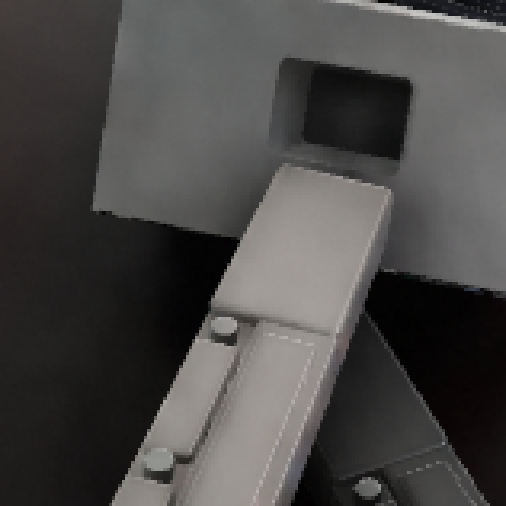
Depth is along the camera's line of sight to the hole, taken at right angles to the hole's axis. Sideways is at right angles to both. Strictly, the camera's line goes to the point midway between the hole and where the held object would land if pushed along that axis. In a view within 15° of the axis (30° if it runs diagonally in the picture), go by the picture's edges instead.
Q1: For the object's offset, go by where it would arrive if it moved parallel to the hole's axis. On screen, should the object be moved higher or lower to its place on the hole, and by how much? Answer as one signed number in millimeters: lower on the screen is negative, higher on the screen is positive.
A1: +12 mm

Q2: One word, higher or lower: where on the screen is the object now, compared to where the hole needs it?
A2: lower

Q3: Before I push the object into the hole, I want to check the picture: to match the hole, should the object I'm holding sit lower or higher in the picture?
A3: higher

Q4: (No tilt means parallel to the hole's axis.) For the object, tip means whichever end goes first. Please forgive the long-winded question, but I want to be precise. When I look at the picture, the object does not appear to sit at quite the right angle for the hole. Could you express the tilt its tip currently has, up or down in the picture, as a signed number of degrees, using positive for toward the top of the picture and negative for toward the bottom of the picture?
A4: +26.3°

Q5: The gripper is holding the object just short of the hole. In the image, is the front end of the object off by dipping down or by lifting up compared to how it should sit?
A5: up

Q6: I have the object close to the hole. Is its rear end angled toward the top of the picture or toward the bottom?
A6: Bottom

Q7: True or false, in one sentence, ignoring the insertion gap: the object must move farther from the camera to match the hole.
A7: False, it must not move farther from the camera.

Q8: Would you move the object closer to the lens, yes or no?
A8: Yes

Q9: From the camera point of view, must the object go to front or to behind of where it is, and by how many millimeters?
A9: To front, 5 mm

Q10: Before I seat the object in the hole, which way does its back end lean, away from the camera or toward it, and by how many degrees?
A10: Away from the camera, by 12.9 degrees.

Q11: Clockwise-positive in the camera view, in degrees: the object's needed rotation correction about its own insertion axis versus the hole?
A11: -4.9°
